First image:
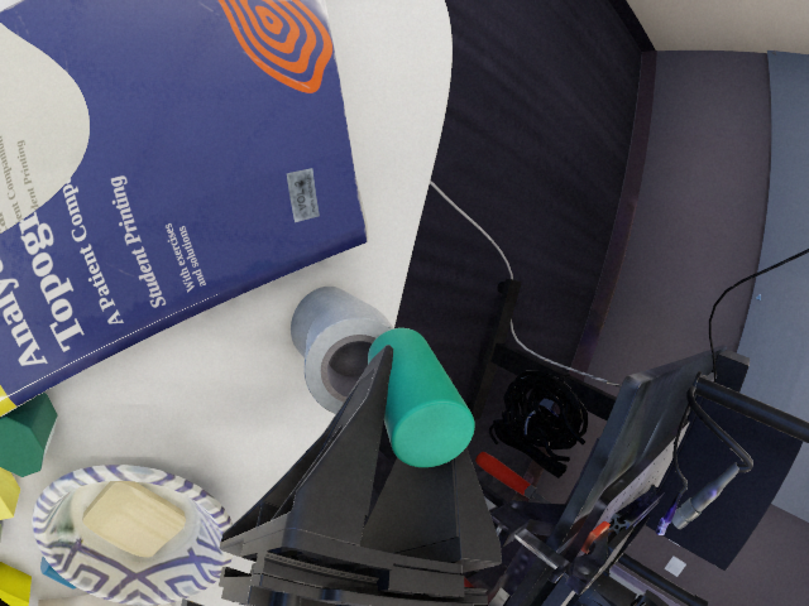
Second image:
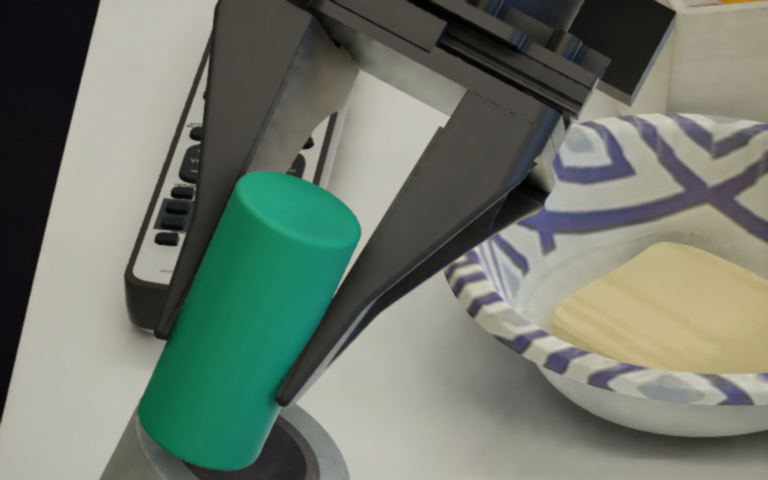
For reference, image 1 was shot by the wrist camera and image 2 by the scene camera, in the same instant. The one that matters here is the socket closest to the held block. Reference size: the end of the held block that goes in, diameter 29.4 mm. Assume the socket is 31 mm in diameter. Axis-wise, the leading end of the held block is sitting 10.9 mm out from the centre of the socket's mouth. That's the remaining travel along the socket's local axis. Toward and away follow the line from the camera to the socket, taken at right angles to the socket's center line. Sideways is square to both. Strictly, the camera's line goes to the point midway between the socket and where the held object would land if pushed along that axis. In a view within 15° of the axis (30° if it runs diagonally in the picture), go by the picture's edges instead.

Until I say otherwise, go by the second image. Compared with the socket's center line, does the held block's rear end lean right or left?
Left

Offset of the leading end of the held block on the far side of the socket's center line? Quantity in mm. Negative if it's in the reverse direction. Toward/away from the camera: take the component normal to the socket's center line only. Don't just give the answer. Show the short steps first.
The second image: leading end at (197, 432), socket at (245, 450)
The first image: leading end at (398, 355), socket at (358, 370)
Let g be the gap along the axis, d the offset away from the second image's camera, and s the offset to the right in the second image
s ≈ -11.4 mm
In the second image it looks -1.6 mm out along the axis: 0.8 g + 0.6 d + 0.01 s = -1.6
In the first image it looks 19.8 mm across the axis (right is positive): -0.64 d - 0.77 s = 19.8
Solving: g = 11.1 mm, d = -17.2 mm
Answer: -17.2

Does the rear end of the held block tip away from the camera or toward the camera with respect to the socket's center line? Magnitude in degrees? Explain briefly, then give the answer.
If it were straight, the held block would be seen about 53° from end-on
It's seen about 60° from end-on
Its rear end leans 60 - 53 = 7° away from the camera, so its leading end points toward the camera
Answer: 7° away

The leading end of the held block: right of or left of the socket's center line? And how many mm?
11.4 mm left

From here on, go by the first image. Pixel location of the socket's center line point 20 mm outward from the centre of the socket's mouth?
(363, 386)

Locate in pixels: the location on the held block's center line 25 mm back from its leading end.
(410, 382)

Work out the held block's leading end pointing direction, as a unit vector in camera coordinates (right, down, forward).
[-0.22, -0.32, 0.92]

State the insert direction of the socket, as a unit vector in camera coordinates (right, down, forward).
[-0.22, -0.19, 0.96]

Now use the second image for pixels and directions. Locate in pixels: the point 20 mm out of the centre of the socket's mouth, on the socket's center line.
(279, 387)

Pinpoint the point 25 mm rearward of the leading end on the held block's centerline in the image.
(238, 342)

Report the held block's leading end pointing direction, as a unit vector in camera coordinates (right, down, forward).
[-0.38, 0.82, 0.42]

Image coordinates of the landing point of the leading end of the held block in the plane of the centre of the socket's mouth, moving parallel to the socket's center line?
(179, 466)

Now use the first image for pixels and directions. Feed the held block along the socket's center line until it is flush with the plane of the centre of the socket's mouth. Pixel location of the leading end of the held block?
(393, 348)

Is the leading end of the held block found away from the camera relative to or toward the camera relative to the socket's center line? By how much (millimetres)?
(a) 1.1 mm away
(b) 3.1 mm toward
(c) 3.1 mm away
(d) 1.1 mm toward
b

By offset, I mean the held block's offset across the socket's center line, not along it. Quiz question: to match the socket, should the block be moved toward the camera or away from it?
Away from it
